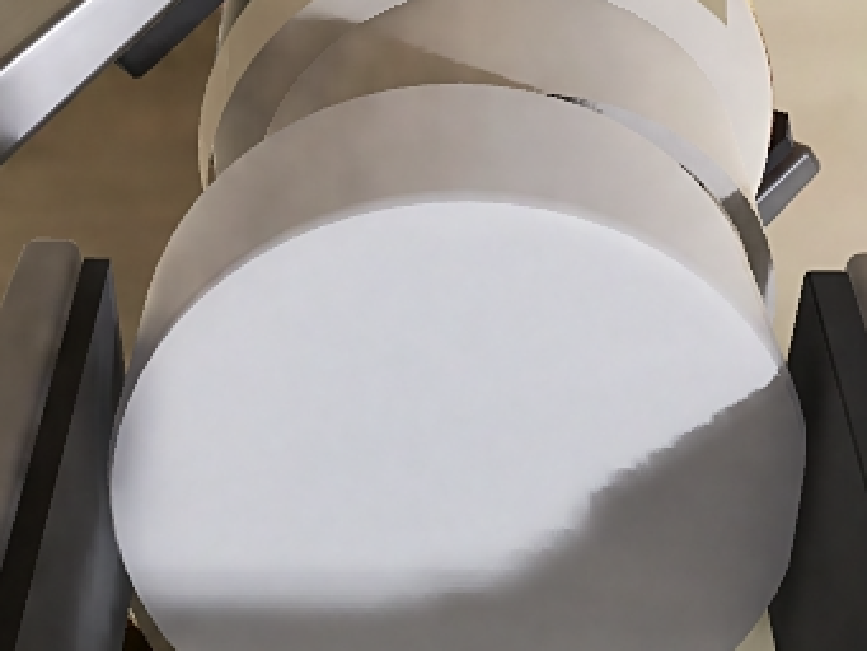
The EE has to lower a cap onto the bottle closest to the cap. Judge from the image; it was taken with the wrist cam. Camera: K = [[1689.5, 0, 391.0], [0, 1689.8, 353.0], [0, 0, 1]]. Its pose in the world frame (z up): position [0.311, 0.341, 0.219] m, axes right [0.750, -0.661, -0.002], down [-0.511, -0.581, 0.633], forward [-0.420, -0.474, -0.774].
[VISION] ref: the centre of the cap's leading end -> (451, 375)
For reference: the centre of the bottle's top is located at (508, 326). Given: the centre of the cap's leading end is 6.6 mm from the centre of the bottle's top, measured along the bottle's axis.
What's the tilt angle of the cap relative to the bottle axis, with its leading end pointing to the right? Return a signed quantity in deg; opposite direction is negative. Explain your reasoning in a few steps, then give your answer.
Leading end at (451, 375)
10 mm back along its center line: (454, 441)
If it were straight, that would be at (454, 455)
The difference has a component of 1.1 px to the right
At about 12.58 px/mm, that's 1.1 / 12.58 = 0.1 mm
Its tail end leans asin(0.1 / 10) = 1° that way, so its leading end points to the left
Answer: -1
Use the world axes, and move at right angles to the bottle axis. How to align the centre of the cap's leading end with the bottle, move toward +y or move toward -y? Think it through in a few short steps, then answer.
Move to the right ≈ 5.1 mm, along [0.80, -0.60, 0.00]
Move further from the camera ≈ 0.4 mm, along [-0.60, -0.80, 0.00]
y: 5.1 × -0.6 + 0.4 × -0.8 = -3.4 mm
Answer: -y
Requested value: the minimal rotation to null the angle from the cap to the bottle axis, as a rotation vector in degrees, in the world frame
[6, -5, 0]
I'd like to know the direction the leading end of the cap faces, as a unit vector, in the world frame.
[-0.09, -0.11, -0.99]
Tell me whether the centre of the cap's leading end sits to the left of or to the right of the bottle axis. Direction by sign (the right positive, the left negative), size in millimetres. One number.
-5.1
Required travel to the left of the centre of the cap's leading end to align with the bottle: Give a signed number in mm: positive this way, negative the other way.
-5.1
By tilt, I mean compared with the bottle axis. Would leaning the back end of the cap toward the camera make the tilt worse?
Yes
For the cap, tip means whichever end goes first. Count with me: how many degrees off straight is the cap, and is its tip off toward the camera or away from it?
8 degrees, away from the camera.
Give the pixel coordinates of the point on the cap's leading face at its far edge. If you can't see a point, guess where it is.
(468, 615)
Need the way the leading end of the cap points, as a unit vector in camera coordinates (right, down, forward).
[0.00, -0.52, 0.86]
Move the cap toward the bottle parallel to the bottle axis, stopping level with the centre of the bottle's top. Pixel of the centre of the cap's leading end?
(449, 326)
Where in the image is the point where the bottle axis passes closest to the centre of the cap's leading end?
(512, 374)
